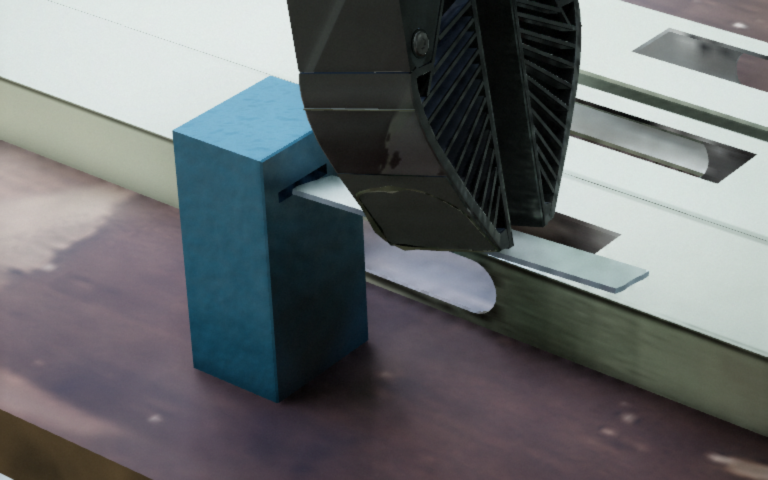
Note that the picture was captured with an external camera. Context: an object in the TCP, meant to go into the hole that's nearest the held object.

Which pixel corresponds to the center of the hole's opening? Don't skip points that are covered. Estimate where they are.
(302, 183)
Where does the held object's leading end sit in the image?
(310, 183)
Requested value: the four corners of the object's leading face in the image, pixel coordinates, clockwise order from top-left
(290, 188), (330, 174), (329, 179), (289, 193)
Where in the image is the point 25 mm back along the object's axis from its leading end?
(411, 214)
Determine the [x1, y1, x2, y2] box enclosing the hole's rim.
[278, 163, 327, 203]
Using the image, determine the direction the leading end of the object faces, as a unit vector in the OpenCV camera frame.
[-0.83, -0.26, 0.50]
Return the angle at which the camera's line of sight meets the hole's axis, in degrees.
54 degrees
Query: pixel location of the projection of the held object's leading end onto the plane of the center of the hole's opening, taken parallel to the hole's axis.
(302, 181)
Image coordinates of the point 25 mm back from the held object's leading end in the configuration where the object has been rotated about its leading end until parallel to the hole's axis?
(406, 218)
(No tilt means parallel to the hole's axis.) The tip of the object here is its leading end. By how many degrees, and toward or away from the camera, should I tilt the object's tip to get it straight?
3 degrees, away from the camera.
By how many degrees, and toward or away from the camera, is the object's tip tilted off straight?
3 degrees, toward the camera.
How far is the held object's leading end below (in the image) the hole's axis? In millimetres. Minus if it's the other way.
-0.4
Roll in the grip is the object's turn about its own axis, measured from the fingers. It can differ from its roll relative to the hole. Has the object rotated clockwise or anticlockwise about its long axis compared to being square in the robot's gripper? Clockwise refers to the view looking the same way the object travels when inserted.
clockwise
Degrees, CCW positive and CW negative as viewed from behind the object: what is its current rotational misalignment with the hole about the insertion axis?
-13°
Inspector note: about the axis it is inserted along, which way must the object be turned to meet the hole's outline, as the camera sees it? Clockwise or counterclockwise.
counterclockwise
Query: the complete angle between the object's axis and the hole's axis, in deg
4 degrees
